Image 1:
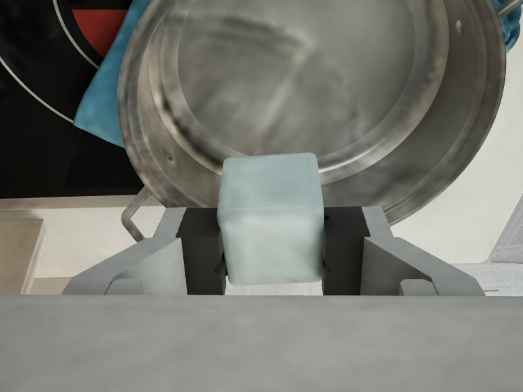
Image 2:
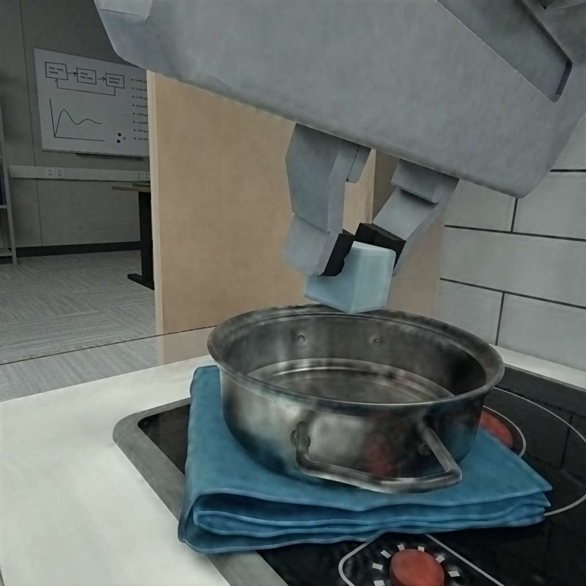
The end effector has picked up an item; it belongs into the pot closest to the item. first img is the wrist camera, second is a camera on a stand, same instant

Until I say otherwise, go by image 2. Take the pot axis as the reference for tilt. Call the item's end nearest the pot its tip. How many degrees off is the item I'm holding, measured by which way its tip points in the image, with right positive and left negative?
-7°
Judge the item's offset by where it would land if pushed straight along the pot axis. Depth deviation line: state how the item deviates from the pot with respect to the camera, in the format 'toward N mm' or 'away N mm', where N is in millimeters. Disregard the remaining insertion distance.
away 18.0 mm
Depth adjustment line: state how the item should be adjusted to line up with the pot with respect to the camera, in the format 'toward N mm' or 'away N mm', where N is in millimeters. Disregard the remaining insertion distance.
toward 18.0 mm
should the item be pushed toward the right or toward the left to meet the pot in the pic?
toward the right
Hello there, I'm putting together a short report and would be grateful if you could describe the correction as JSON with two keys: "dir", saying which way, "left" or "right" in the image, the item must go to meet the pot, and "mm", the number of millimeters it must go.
{"dir": "right", "mm": 3.5}
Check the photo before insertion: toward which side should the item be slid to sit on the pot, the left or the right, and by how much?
The right, 3.5 mm
